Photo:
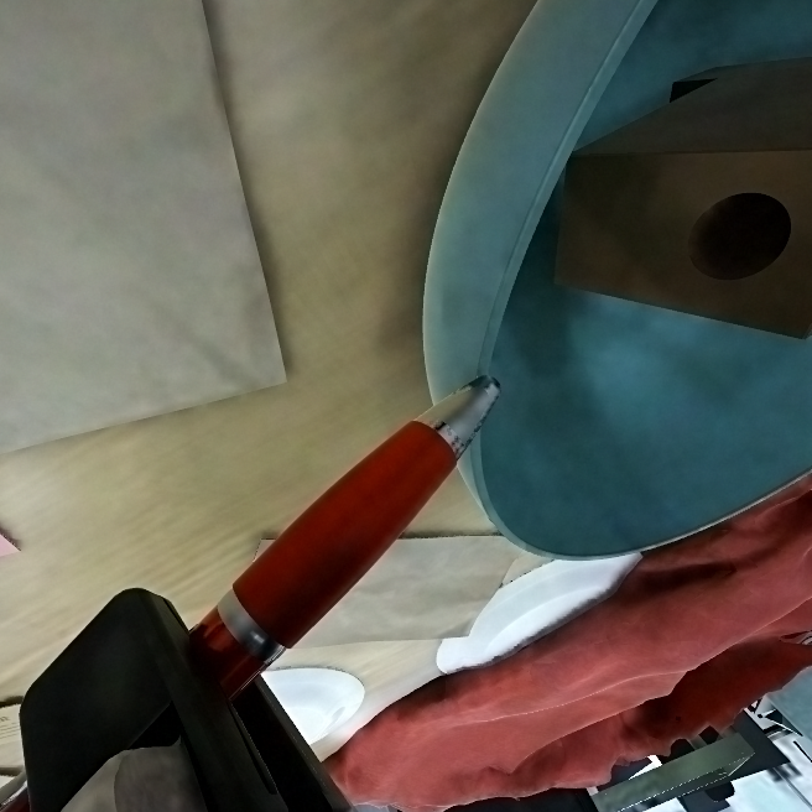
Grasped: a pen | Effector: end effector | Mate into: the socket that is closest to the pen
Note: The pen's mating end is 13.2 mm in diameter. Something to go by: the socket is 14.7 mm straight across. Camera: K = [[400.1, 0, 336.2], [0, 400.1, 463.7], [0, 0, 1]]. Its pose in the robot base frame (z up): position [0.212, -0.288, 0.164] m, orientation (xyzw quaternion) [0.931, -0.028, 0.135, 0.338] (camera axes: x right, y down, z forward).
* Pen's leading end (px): (492, 383)
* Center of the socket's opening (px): (734, 239)
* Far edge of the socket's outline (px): (693, 264)
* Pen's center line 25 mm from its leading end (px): (389, 486)
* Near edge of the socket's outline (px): (785, 207)
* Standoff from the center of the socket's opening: 53.7 mm
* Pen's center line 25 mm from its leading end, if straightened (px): (371, 460)
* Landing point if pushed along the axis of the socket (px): (700, 251)
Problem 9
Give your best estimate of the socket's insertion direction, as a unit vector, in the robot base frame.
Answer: [0.92, 0.30, -0.25]
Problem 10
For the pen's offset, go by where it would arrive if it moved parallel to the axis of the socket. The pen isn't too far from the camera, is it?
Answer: Yes, it is.
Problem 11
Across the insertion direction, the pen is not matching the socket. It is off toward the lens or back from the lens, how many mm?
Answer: Back from the lens, 5.2 mm.
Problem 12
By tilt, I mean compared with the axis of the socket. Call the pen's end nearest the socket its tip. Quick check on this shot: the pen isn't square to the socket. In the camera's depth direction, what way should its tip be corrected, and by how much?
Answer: Away from the camera, 3°
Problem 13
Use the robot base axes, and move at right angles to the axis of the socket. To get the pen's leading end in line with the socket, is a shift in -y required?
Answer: No
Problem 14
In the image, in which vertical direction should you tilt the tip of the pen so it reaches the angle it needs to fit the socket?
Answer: Down
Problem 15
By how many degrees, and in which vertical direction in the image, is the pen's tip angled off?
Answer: 12° up
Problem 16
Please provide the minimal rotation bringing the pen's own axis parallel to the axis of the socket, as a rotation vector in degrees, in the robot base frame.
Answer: [0, -7, -10]
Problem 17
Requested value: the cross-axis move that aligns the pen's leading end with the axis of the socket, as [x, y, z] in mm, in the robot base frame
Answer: [0.3, 2.9, 4.6]
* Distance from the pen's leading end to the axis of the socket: 5.4 mm
